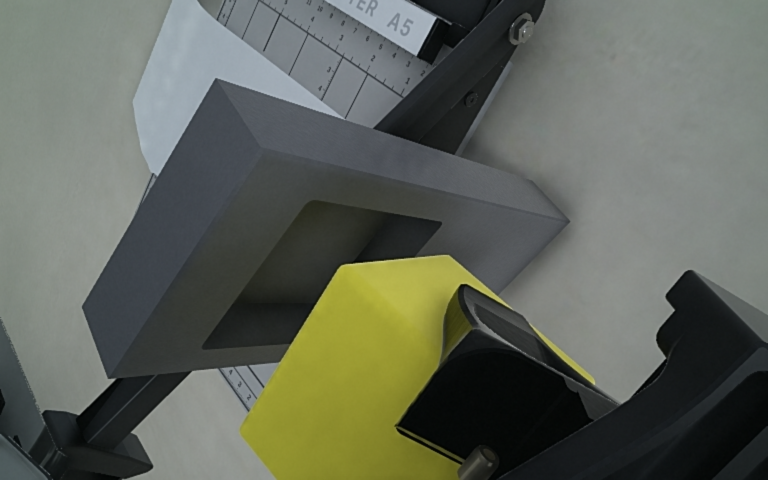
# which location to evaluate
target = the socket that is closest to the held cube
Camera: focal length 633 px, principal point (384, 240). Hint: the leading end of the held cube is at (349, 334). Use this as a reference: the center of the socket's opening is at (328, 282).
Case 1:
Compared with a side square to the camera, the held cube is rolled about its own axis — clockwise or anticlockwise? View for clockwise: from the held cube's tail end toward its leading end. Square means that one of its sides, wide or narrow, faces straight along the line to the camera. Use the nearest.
Anticlockwise
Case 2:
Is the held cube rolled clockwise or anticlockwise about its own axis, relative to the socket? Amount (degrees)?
1 deg clockwise
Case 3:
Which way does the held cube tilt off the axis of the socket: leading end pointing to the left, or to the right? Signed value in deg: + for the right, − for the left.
-12
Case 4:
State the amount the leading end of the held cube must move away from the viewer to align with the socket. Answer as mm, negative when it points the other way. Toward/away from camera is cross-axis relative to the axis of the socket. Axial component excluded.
-2
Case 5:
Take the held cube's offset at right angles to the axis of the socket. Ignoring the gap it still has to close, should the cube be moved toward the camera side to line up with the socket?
Yes
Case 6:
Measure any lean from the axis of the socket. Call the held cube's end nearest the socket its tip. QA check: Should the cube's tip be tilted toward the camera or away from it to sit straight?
The tip should be tilted 3° away from the camera.
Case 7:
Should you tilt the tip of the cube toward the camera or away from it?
away
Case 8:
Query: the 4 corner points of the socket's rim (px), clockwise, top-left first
(309, 198), (444, 222), (341, 340), (198, 350)
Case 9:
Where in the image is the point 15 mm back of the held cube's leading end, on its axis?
(383, 368)
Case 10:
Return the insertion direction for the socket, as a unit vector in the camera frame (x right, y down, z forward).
[-0.51, -0.71, 0.49]
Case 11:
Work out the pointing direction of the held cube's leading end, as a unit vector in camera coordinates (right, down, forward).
[-0.69, -0.61, 0.40]
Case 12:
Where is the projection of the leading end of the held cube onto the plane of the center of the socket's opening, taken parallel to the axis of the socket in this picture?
(321, 289)
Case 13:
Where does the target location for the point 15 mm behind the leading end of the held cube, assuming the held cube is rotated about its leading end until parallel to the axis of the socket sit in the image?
(374, 374)
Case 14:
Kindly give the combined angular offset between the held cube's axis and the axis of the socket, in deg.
13
